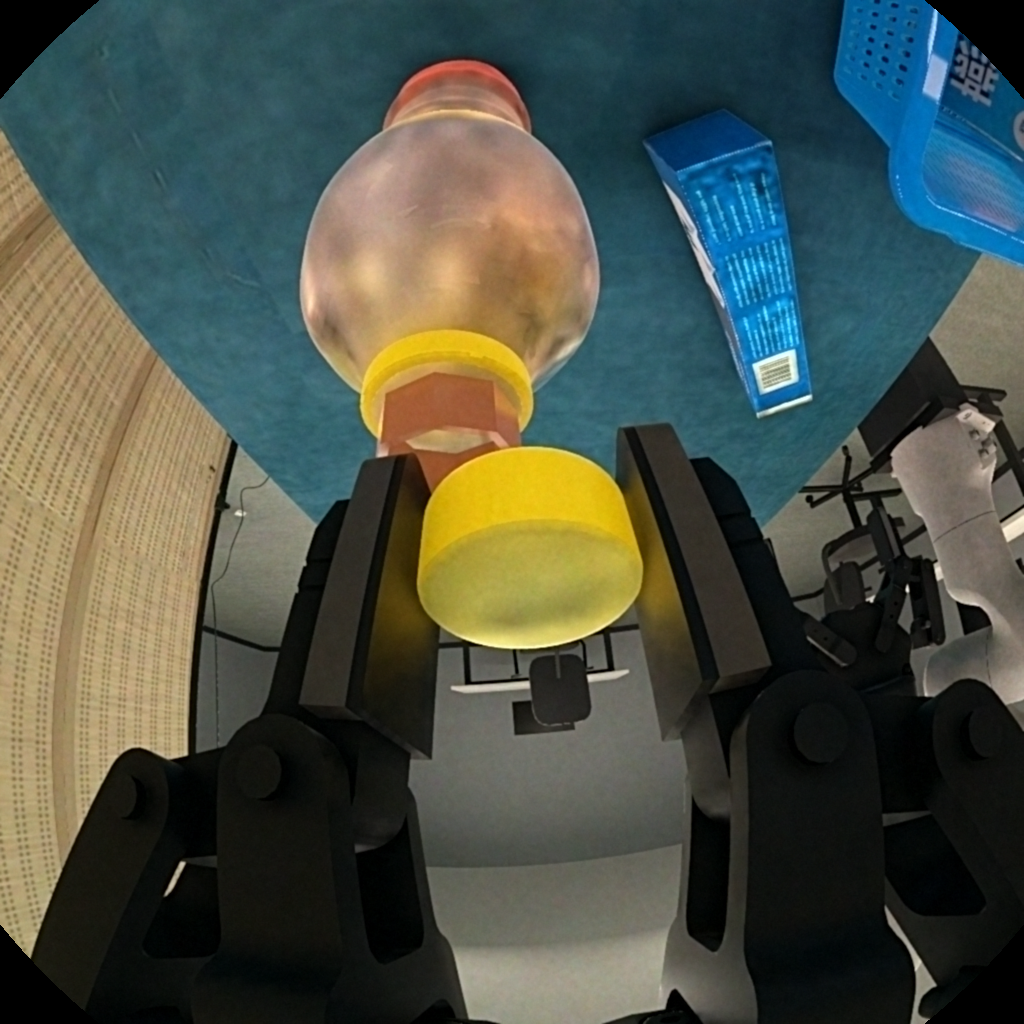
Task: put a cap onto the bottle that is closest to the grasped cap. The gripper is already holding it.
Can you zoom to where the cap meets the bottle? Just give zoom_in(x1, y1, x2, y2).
zoom_in(290, 260, 750, 720)
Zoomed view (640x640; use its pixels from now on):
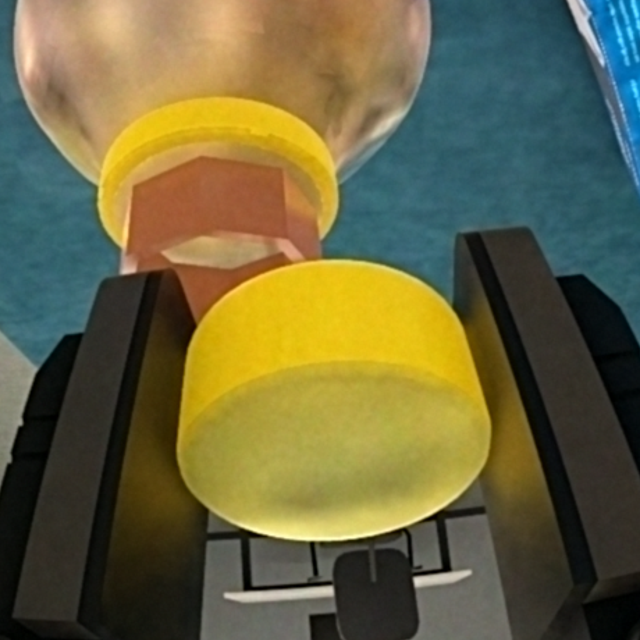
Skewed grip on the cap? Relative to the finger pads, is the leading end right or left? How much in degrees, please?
left, 1°
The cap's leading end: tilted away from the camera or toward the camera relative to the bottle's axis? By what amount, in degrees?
away, 18°
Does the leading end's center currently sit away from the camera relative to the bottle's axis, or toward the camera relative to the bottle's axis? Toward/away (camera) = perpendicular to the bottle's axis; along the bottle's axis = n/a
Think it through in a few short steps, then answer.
Leading end at [327, 364], bottle at [218, 290]
Gap along the axis ≈ 10.6 mm
Pushed straight on, it lands at [318, 278]
Its miss has a component of 6.1 px toward the camera
Scale that way ≈ 4.64 px/mm
Offset = 6.1 / 4.64 = 1.3 mm
So: toward
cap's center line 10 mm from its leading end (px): [334, 441]
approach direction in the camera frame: [-0.08, -0.90, 0.43]
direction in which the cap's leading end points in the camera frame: [-0.05, -0.72, 0.69]
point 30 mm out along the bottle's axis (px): [225, 557]
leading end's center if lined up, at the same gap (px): [219, 375]
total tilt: 18°
